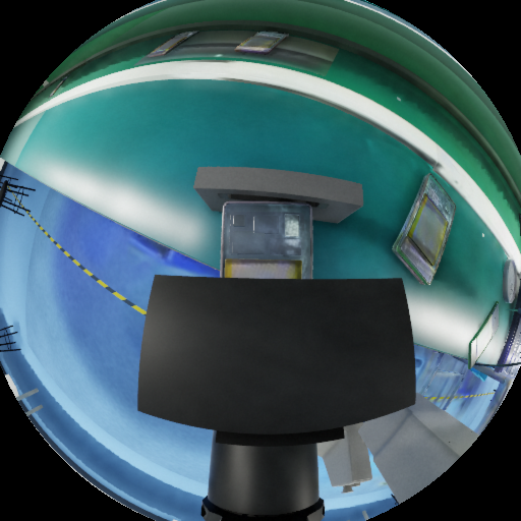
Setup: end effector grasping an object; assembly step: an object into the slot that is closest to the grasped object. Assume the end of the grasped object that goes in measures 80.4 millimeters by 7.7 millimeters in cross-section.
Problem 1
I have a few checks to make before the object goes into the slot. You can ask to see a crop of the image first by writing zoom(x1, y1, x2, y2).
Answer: zoom(190, 160, 360, 330)
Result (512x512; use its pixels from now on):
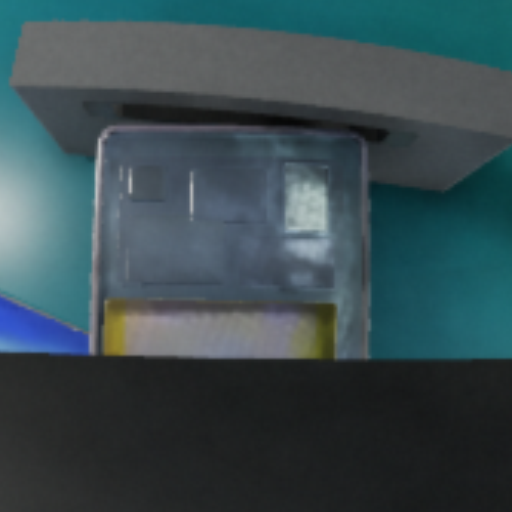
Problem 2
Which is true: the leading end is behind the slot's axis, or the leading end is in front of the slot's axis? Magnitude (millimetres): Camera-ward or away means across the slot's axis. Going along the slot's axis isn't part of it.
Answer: Can't tell exactly from this view: somewhere between 1.0 mm in front and 10.0 mm behind. I'd look again from closer, or from another side.
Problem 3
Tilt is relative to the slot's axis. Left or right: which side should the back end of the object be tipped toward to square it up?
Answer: Left
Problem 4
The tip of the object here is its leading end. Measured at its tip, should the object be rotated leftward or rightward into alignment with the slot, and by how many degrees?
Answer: Rightward, 4°
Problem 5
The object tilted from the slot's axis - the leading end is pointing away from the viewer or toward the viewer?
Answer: toward
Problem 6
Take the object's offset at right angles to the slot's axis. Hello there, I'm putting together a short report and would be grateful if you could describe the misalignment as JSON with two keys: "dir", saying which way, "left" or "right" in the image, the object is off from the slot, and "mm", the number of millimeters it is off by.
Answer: {"dir": "left", "mm": 5.0}
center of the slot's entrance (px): (251,120)
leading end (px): (233,128)
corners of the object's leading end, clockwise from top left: (105,123), (361,129), (356,137), (109,131)
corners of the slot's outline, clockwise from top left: (110,103), (391,130), (381,142), (116,117)
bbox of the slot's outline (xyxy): [110, 103, 391, 142]
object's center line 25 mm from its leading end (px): (232,209)
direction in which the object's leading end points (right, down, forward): [0.02, -1.00, 0.03]
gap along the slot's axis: 2.9 mm
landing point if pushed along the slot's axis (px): (234,119)
